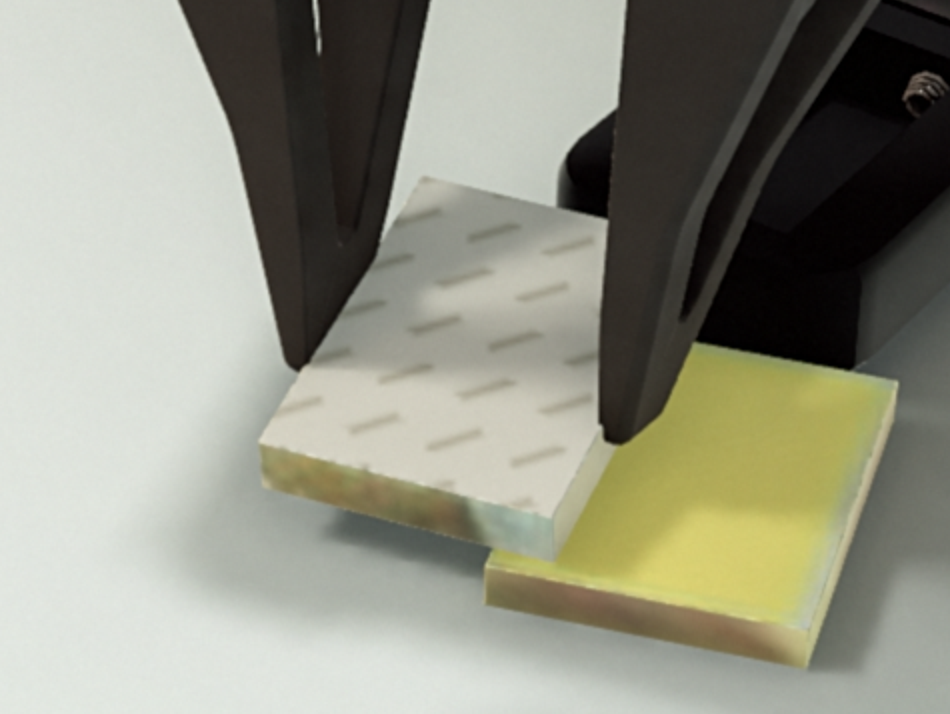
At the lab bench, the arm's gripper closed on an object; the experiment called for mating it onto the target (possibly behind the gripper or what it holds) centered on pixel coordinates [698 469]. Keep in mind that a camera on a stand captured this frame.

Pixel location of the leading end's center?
(486, 386)
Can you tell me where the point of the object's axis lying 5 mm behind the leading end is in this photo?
(485, 355)
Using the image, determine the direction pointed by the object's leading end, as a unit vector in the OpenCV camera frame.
[-0.02, 0.68, 0.74]
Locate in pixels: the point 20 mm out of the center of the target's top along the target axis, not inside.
(709, 329)
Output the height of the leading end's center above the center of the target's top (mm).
3.7 mm
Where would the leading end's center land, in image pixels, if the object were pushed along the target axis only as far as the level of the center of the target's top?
(485, 411)
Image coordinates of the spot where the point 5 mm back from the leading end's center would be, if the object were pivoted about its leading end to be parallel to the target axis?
(488, 352)
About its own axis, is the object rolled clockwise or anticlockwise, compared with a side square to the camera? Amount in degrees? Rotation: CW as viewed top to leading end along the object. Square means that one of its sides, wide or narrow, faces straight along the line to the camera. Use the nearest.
Clockwise, 23°
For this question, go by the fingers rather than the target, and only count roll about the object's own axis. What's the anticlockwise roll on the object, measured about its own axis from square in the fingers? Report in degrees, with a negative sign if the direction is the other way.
1
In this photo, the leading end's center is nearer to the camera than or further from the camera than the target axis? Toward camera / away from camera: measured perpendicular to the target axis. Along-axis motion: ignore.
Further
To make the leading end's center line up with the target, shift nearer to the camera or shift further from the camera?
Nearer
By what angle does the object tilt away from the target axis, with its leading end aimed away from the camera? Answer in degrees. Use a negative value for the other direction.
7
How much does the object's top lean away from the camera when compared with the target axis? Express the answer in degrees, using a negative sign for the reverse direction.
-7
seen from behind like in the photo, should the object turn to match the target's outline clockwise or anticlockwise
anticlockwise
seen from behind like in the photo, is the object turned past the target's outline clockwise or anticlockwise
clockwise
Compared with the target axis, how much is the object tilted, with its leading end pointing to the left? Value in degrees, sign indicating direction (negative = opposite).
-3
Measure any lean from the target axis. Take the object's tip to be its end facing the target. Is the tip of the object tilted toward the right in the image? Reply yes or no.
yes
